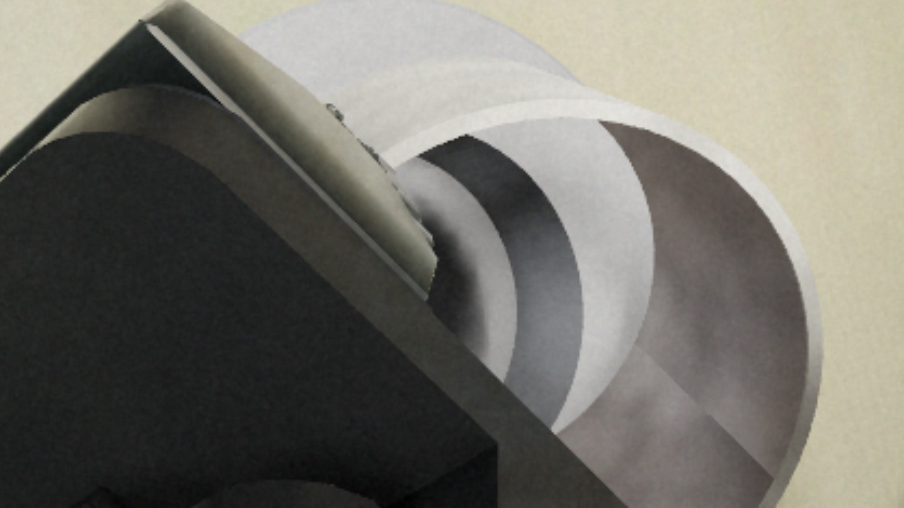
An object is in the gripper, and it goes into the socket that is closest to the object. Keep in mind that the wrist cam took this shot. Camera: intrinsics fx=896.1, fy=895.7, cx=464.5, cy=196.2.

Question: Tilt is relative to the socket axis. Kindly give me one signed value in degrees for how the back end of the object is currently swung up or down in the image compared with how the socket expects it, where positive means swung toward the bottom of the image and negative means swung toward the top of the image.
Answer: +21°
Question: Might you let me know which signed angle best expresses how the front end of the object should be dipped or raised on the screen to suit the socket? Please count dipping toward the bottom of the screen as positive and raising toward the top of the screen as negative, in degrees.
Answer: +21°
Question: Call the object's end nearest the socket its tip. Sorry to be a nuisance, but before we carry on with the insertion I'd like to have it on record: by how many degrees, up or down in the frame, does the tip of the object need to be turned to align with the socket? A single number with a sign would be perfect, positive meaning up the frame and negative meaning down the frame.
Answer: -21°
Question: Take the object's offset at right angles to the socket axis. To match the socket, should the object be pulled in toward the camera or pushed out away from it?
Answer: Pushed out
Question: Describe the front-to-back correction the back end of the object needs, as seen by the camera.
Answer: Leaning away from the camera
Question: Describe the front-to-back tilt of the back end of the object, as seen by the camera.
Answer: Leaning toward the camera
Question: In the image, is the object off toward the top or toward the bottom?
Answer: Top
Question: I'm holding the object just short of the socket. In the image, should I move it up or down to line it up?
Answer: down
